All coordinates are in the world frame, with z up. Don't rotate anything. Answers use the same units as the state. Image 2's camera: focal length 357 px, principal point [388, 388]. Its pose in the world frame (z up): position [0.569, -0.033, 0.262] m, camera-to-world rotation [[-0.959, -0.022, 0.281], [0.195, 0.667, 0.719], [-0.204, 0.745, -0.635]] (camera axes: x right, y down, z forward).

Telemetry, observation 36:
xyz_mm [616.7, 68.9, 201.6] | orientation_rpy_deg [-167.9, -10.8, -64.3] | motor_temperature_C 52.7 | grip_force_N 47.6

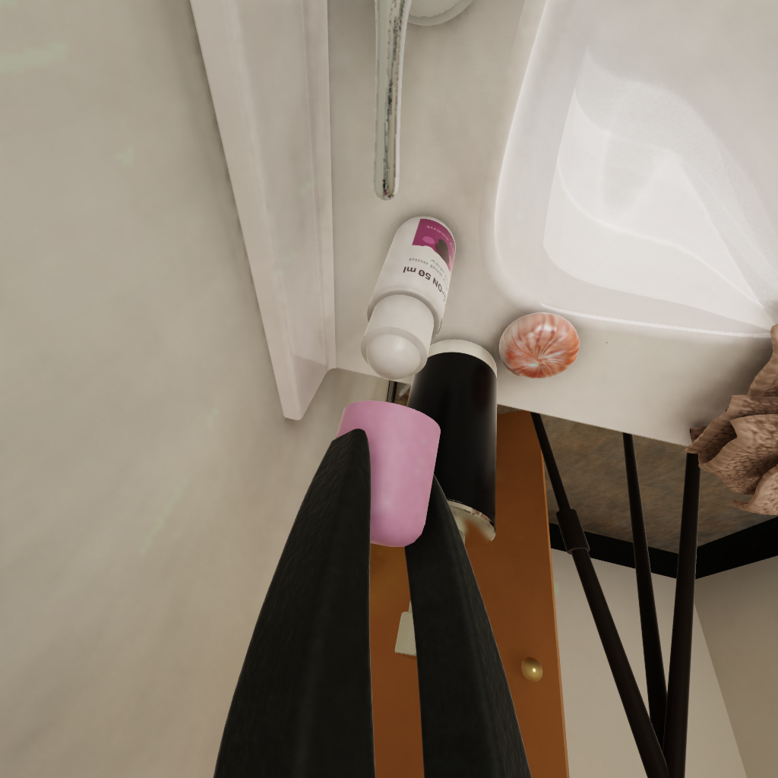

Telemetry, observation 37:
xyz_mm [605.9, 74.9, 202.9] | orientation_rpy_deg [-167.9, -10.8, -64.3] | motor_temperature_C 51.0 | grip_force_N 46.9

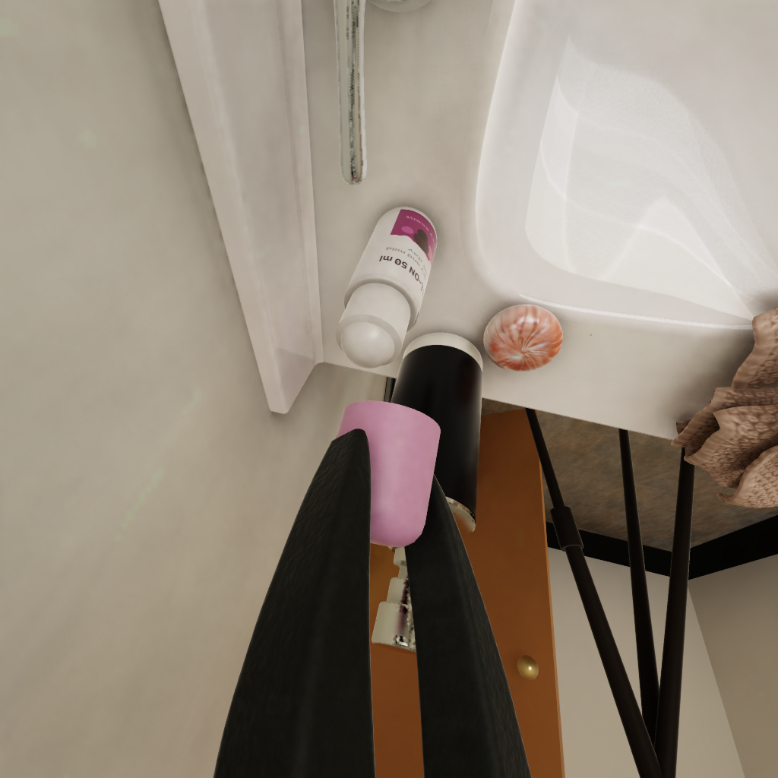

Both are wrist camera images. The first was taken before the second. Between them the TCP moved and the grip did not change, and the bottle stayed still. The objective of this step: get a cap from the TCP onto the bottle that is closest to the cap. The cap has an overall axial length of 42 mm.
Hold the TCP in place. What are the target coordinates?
[605.9, 74.9, 202.9]

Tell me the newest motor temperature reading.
51.0 C

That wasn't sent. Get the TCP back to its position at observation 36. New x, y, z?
[616.7, 68.9, 201.6]
